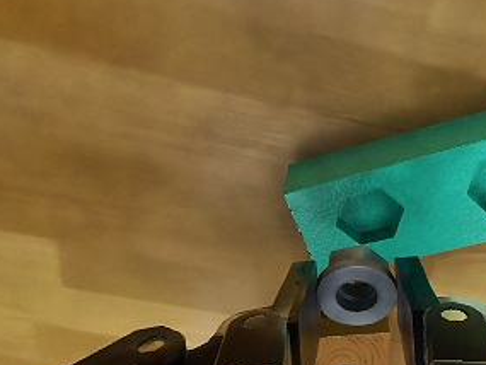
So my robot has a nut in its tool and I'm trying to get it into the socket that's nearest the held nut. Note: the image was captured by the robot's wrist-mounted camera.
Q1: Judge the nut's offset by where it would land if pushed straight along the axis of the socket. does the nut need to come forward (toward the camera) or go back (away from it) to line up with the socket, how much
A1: forward, 7 mm
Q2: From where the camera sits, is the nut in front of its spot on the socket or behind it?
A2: behind
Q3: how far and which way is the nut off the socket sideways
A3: 6 mm left
